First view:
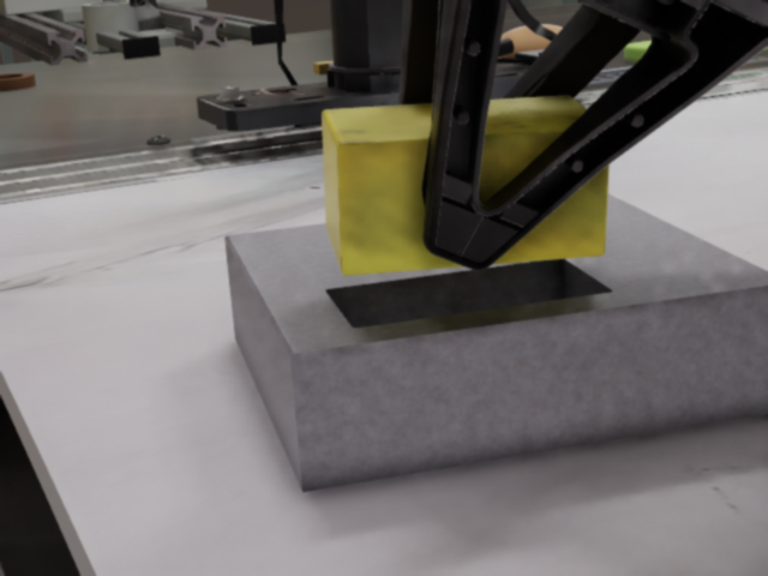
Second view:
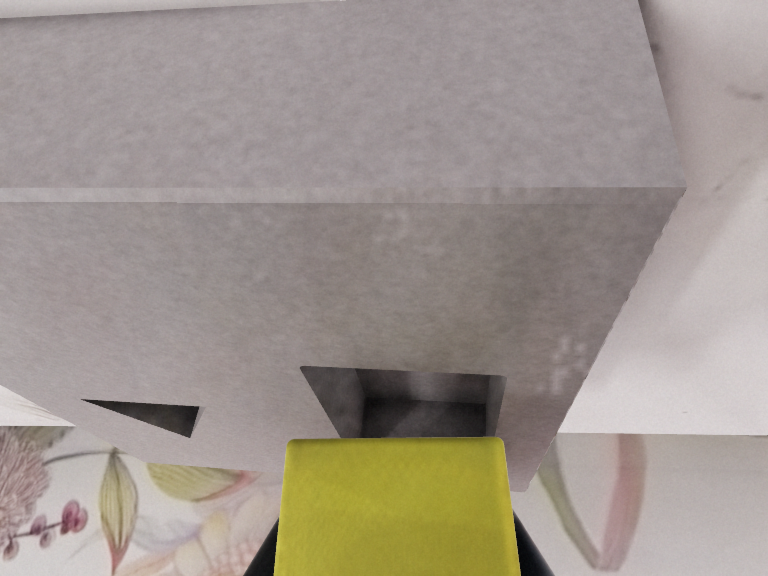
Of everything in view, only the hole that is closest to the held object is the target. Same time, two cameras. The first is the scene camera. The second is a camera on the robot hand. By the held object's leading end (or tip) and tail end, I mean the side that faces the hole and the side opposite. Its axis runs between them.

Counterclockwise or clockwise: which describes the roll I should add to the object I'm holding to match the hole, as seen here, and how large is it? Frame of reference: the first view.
Counterclockwise, 5°.

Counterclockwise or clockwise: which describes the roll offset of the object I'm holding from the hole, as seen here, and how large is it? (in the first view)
Clockwise, 5°.

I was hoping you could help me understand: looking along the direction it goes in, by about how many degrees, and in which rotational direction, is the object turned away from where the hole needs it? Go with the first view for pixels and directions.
5° clockwise

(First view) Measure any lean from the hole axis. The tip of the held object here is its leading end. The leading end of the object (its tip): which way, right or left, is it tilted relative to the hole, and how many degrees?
Left, 3°

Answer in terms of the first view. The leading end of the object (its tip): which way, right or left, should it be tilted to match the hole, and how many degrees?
Right, 3°

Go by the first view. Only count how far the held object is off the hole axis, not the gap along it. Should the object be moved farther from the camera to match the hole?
No

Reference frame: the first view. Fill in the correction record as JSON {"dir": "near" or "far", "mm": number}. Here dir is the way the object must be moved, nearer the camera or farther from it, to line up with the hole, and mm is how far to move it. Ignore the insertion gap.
{"dir": "near", "mm": 2.4}

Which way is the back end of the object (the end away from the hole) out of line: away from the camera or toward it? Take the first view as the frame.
Toward it

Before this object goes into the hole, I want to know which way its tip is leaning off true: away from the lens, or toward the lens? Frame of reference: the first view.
Away from the lens
